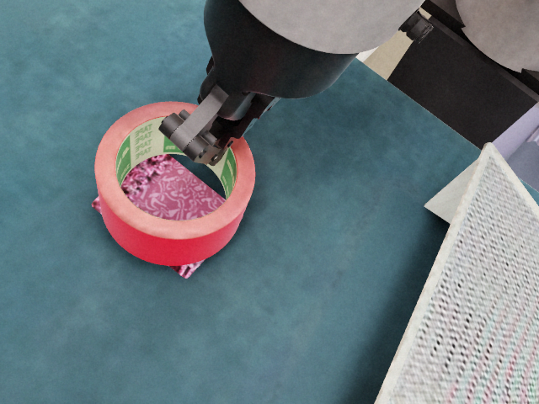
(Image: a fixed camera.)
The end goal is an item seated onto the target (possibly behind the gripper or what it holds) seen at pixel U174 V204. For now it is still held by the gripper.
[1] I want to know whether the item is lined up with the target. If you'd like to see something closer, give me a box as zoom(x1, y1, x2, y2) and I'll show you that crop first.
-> zoom(50, 70, 320, 340)
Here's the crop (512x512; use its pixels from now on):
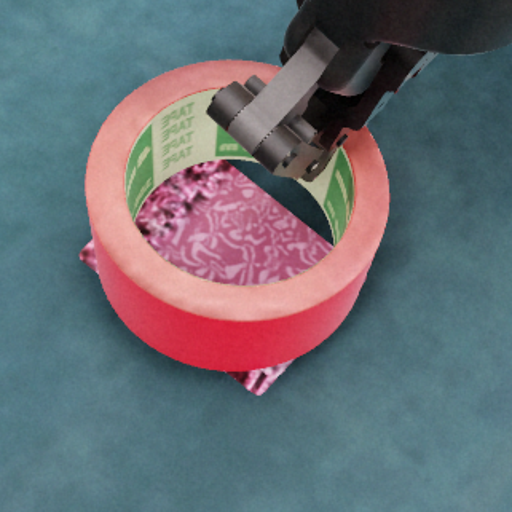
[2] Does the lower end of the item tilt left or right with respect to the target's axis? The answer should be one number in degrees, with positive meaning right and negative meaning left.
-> 1
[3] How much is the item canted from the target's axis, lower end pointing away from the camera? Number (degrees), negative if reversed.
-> 0
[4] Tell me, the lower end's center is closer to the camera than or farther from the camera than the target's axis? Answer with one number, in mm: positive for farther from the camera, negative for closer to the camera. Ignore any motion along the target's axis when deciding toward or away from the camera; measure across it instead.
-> 2.5
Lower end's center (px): [234, 245]
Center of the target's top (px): [236, 255]
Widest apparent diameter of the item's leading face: 269 px
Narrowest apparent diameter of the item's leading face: 237 px
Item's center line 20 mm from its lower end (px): [237, 221]
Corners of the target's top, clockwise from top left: [95, 234], [202, 140], [371, 275], [274, 382]
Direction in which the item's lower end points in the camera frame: [-0.22, 0.44, 0.87]
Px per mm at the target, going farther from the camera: 2.4
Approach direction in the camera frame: [-0.23, 0.43, 0.87]
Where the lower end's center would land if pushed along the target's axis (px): [234, 249]
